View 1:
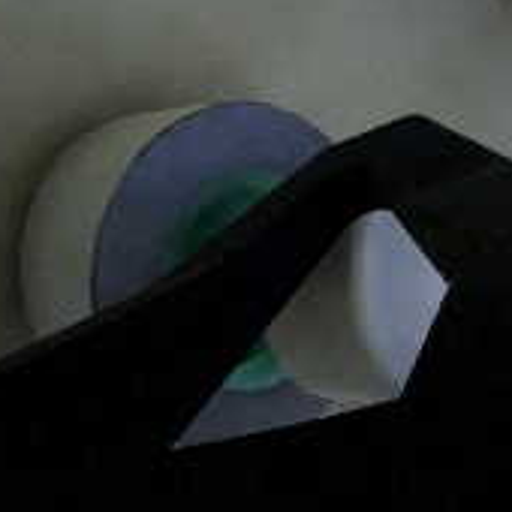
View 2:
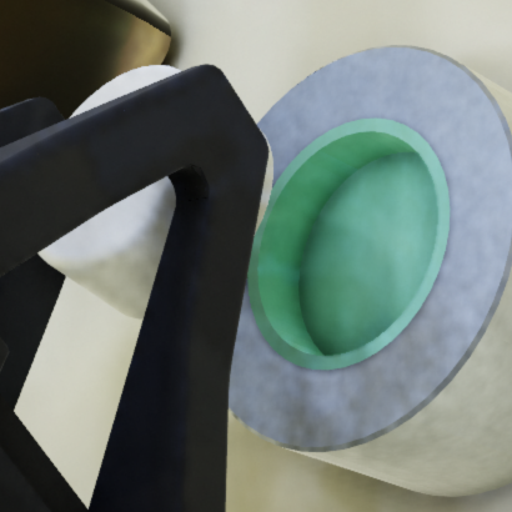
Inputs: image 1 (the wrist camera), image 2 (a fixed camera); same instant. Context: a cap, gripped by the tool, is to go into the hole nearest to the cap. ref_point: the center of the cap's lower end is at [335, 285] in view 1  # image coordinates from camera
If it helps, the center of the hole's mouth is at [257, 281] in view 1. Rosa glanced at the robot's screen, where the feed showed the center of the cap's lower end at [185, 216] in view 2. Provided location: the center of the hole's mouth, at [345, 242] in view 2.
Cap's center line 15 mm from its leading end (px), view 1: [431, 277]
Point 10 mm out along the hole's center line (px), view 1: [297, 287]
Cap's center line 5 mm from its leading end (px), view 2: [160, 198]
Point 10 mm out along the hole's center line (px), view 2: [298, 220]
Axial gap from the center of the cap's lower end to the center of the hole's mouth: 25 mm
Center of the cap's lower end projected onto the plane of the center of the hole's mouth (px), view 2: [310, 270]
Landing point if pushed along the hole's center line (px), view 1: [225, 269]
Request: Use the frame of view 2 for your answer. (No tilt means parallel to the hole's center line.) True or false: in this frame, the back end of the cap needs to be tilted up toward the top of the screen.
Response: False
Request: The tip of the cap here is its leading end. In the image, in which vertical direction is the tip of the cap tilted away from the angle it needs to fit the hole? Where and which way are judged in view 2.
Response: Down
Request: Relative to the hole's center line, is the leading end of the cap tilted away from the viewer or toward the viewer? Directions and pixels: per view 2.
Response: Toward
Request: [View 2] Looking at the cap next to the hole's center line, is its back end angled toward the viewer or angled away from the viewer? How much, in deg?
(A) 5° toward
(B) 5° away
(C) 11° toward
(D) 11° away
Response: B
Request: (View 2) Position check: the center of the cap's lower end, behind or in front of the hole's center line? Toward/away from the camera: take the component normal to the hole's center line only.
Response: Behind
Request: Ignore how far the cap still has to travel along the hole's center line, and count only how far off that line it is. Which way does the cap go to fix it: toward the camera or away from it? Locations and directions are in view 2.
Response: Toward the camera, 4 mm.
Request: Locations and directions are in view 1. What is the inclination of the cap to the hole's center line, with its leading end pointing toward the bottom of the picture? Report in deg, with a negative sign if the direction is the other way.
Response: 9
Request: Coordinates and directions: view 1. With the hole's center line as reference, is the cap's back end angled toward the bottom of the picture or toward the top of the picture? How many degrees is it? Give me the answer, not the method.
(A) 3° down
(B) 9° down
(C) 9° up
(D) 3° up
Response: C
